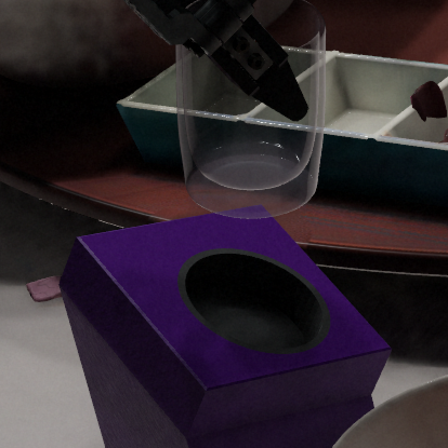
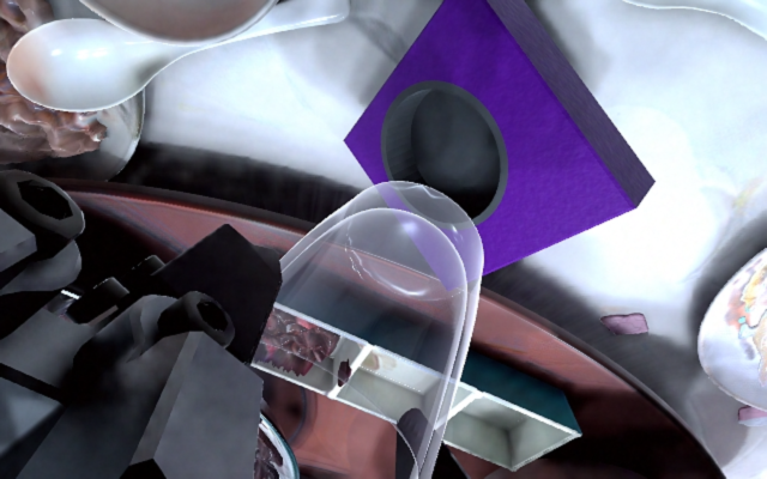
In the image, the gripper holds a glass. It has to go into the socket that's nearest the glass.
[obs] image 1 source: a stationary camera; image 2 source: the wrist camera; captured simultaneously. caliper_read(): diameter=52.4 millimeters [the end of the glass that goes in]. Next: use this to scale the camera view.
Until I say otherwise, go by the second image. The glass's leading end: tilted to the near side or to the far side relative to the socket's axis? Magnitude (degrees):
far side, 14°
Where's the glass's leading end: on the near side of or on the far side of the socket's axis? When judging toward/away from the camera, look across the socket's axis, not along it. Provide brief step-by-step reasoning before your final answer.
The second image: leading end at (410, 246), socket at (437, 160)
The first image: leading end at (251, 186), socket at (254, 300)
Let g be the gap along the axis, d the offset away from the second image's camera, and s the offset downward in the second image
s ≈ 21.6 mm
In the second image it looks 20.3 mm out along the axis: 0.64 g + 0.76 d - 0.08 s = 20.3
In the first image it looks -17.5 mm across the axis (right is positive): 0.71 d - 0.7 s = -17.5
Solving: g = 38.4 mm, d = -3.4 mm
So: near side
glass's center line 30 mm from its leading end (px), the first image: (251, 116)
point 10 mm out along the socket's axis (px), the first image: (262, 280)
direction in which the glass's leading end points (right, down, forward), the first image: [-0.01, 0.86, 0.50]
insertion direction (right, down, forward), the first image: [-0.33, 0.78, 0.54]
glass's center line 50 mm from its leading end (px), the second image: (342, 360)
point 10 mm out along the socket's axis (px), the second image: (422, 168)
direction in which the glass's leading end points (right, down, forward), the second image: [0.38, -0.53, 0.76]
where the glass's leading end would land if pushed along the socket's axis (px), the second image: (470, 204)
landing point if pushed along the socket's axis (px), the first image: (219, 264)
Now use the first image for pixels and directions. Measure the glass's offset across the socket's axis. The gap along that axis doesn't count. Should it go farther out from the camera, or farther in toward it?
Farther in toward the camera, 13.3 mm.
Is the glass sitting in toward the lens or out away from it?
out
